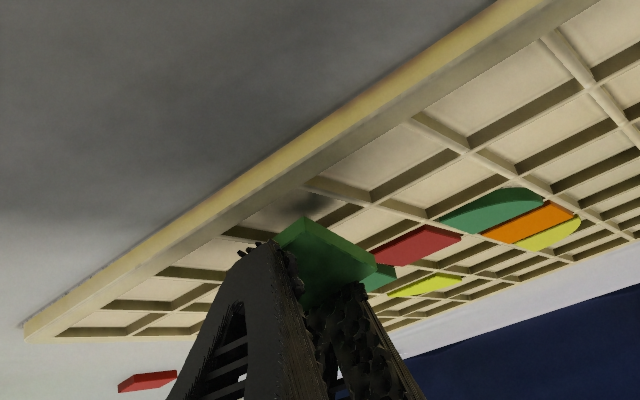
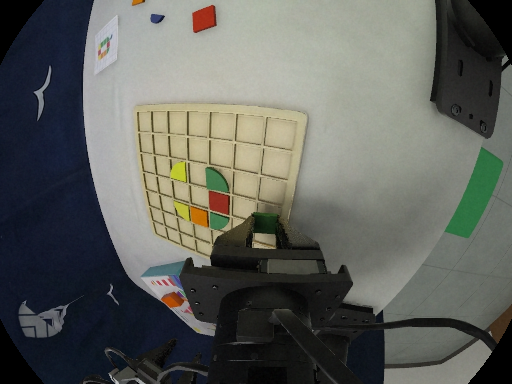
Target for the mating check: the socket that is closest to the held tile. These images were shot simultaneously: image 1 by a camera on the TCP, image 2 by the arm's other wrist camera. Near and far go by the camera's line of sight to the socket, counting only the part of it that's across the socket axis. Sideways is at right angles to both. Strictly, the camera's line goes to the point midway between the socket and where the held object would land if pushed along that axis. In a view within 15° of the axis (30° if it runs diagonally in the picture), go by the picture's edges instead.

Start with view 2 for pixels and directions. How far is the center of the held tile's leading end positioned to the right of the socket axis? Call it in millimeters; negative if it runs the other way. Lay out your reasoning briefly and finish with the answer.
Leading end at (264, 222), socket at (268, 216)
Gap along the axis ≈ 11.5 mm
Pushed straight in, it lands at (268, 216)
Its miss has a component of 0.1 px to the left
Scale that way ≈ 0.92 px/mm
Offset = 0.1 / 0.92 = 0.1 mm
So: -0.1

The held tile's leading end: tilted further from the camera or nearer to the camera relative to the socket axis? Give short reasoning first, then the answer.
Leading end at (264, 222)
10 mm back along its center line: (264, 228)
If it were straight, that would be at (262, 227)
The difference has a component of 0.2 px further from the camera
At about 0.76 px/mm, that's 0.2 / 0.76 = 0.3 mm
Its rear end leans asin(0.3 / 10) = 2° that way, so its leading end points nearer to the camera
So: Nearer

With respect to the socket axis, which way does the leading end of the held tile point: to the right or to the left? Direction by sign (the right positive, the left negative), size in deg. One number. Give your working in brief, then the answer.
Leading end at (264, 222)
10 mm back along its center line: (264, 228)
If it were straight, that would be at (262, 227)
The difference has a component of 3.2 px to the right
At about 1.0 px/mm, that's 3.2 / 1.0 = 3.2 mm
Its rear end leans asin(3.2 / 10) = 19° that way, so its leading end points to the left
So: -19

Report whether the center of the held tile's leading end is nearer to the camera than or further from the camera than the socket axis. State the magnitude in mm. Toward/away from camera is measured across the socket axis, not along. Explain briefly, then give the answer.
View 2: leading end at (264, 222), socket at (268, 216)
View 1: leading end at (304, 261), socket at (294, 220)
Let g be the gap along the axis, d the offset away from view 2's camera, and s the offset to the right in view 2
s ≈ -0.1 mm
In view 2 it looks 7.1 mm out along the axis: 0.6 g + 0.8 d = 7.1
In view 1 it looks 10.7 mm out along the axis: 0.93 g - 0.14 d - 0.35 s = 10.7
Solving: g = 11.5 mm, d = 0.2 mm
So: Further, 0.2 mm
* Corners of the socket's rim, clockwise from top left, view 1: (219, 234), (296, 187), (365, 207), (292, 246)
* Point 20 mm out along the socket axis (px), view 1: (310, 293)
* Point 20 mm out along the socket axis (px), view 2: (262, 226)
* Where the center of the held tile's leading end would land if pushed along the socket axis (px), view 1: (294, 220)

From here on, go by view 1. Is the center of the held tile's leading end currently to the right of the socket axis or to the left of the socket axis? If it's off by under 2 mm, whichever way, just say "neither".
neither
